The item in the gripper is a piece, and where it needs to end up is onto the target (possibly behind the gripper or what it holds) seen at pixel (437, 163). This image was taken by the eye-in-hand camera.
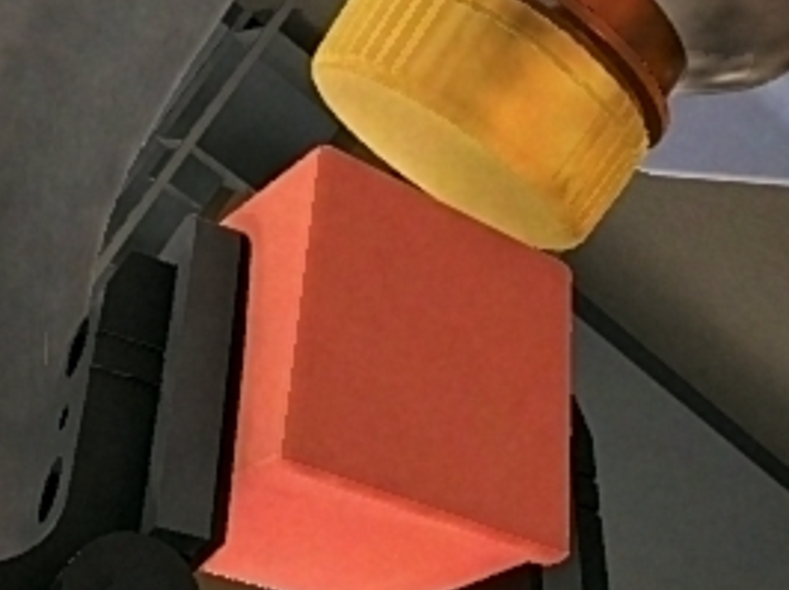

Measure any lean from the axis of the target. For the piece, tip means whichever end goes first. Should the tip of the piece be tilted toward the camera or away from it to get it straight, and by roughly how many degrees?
Toward the camera, 27°

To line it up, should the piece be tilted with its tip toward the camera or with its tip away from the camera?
Tilt it 27° with its tip toward the camera.

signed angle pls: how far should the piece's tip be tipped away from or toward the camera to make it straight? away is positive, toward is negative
-27°

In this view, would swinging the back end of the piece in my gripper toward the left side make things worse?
No

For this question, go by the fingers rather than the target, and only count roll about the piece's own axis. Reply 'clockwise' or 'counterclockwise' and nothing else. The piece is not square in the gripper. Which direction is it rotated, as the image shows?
clockwise

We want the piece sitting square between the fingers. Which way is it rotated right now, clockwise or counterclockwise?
Right now it's rotated clockwise, by 8°.

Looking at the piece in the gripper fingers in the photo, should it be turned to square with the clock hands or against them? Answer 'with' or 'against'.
against
